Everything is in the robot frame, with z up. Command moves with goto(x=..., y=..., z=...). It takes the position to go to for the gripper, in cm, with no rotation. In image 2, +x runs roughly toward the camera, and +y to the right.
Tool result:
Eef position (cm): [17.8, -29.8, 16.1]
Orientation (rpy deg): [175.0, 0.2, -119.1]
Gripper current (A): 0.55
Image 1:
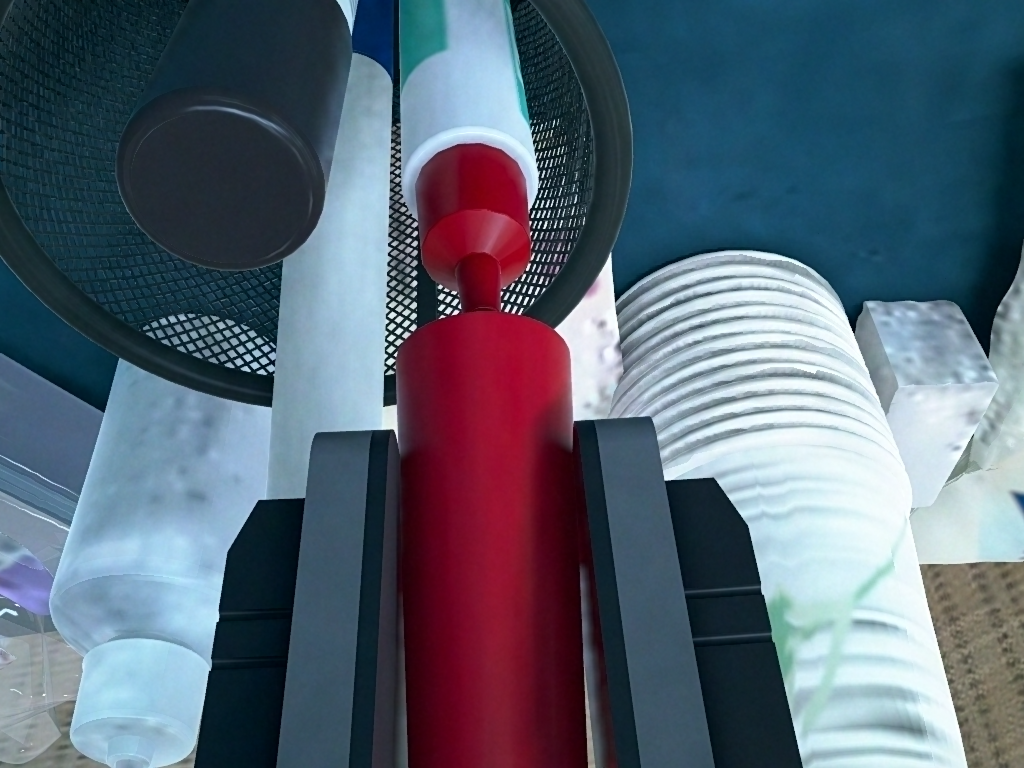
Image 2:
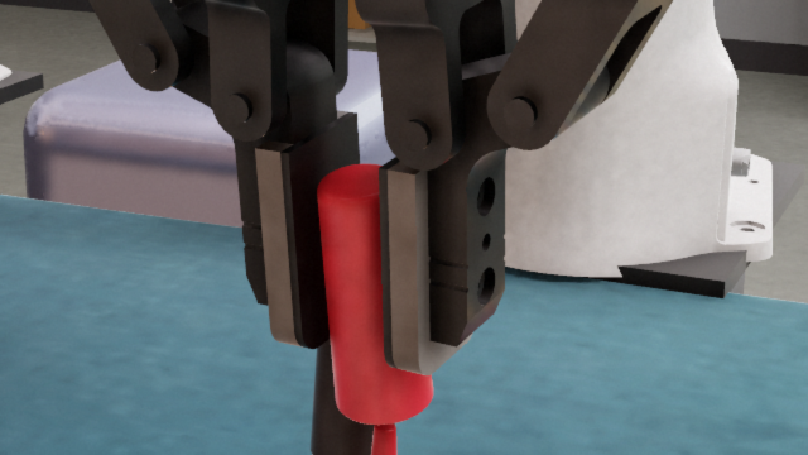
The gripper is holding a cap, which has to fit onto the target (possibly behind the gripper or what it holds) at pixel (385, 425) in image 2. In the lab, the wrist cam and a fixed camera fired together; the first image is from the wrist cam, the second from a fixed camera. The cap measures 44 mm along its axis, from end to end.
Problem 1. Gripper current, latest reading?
0.55 A
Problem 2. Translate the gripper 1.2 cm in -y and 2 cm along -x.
goto(x=15.8, y=-31.0, z=16.1)
